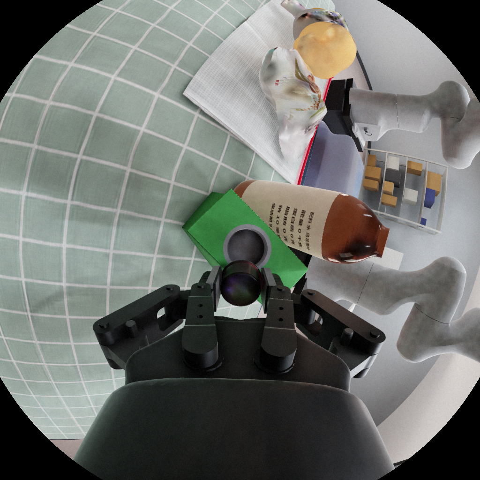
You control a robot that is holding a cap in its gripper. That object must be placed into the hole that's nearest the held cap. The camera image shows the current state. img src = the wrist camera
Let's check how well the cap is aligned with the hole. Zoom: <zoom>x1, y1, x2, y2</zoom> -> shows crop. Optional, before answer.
<zoom>160, 190, 330, 360</zoom>
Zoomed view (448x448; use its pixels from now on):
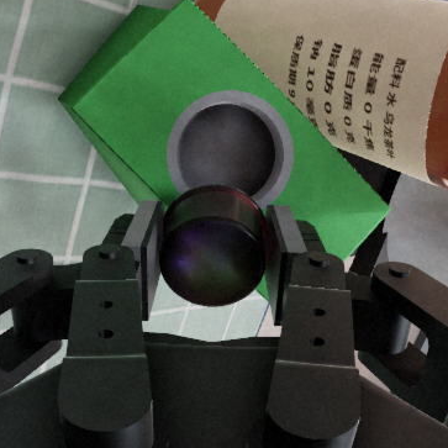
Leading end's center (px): (214, 231)
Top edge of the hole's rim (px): (231, 100)
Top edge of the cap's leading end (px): (214, 183)
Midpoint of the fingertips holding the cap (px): (213, 239)
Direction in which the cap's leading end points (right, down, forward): [0.04, -0.29, 0.96]
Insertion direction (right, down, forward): [-0.10, 0.02, 0.99]
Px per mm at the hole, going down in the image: 3.0
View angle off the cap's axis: 28°
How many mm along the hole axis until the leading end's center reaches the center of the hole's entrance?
Hard to tell from nearly end-on: probably 0 to 14 mm. A side view would help.
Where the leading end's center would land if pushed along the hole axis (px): (212, 228)
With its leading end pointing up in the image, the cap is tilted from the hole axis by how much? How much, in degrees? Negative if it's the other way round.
18
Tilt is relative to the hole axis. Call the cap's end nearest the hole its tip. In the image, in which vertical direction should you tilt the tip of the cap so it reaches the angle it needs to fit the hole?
Down
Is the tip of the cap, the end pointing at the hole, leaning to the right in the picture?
Yes
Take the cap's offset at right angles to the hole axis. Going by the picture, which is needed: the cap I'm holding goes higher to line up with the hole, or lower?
higher
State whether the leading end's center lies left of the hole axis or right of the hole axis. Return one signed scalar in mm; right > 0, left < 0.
-6.3
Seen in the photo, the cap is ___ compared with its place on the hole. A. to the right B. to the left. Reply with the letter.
B
